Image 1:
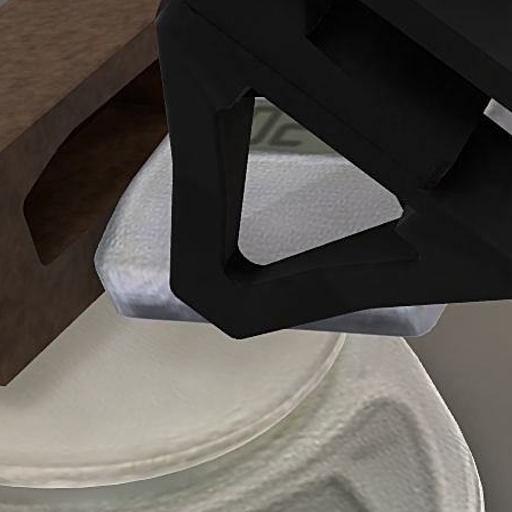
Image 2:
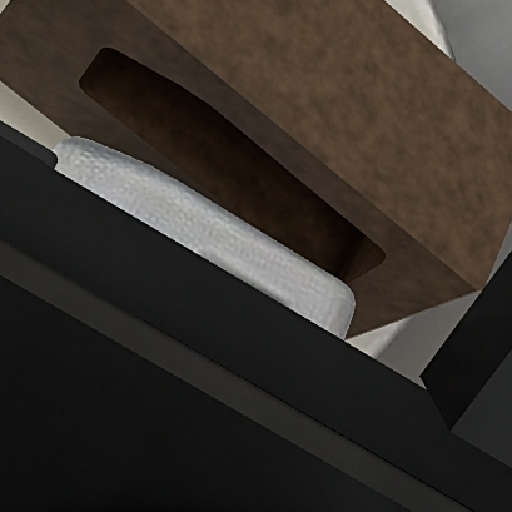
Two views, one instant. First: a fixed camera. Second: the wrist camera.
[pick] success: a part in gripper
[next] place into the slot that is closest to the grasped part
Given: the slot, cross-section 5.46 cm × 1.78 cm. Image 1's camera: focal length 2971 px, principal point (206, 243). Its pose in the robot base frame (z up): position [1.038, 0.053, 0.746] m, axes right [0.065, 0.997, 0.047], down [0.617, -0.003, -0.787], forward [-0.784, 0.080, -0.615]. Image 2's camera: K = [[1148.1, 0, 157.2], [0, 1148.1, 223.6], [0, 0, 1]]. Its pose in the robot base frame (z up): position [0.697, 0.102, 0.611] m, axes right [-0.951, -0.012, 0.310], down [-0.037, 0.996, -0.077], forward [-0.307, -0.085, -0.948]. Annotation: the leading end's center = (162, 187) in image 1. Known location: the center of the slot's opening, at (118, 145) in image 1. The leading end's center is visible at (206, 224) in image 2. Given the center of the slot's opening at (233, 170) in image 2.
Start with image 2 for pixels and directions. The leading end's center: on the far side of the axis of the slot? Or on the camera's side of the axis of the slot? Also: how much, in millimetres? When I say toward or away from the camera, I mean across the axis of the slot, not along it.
10 mm to the far side

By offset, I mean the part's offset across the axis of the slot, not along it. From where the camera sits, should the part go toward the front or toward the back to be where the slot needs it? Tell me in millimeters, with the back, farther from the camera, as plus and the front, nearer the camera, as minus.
-10 mm

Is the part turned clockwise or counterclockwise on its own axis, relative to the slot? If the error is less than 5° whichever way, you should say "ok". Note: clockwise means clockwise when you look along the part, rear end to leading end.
Counterclockwise

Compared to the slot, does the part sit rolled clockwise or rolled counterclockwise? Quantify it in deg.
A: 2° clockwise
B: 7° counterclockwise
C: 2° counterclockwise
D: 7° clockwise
B

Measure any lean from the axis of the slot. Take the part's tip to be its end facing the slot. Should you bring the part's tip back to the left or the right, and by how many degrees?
The right, 5°

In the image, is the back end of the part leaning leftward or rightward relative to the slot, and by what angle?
Rightward, 5°
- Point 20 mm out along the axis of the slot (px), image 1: (216, 157)
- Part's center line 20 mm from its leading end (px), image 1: (265, 192)
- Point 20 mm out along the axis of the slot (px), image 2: (175, 270)
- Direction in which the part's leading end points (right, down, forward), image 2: [0.37, -0.77, 0.51]
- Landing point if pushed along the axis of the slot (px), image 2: (219, 202)
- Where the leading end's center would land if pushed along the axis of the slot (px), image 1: (140, 184)
